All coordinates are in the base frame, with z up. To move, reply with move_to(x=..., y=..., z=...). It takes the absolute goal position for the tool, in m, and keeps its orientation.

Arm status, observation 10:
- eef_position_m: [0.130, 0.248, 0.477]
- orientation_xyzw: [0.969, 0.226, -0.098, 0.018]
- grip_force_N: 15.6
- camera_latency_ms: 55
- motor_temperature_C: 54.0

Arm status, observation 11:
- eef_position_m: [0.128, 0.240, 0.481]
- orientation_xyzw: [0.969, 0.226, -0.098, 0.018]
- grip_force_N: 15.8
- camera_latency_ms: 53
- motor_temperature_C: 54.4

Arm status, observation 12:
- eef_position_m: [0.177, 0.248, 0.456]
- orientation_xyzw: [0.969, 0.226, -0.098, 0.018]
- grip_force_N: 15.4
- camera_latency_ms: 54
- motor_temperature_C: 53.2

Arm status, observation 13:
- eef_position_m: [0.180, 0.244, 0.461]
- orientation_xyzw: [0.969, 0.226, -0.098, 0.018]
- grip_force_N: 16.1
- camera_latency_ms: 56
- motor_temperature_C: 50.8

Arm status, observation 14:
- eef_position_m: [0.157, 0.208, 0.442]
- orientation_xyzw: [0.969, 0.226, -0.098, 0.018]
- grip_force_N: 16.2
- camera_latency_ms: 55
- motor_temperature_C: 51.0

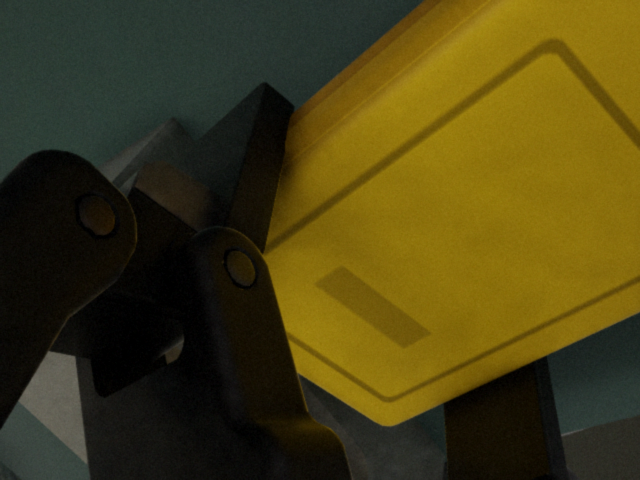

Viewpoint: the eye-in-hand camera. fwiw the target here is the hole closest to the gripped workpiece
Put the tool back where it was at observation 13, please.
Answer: move_to(x=0.180, y=0.244, z=0.461)
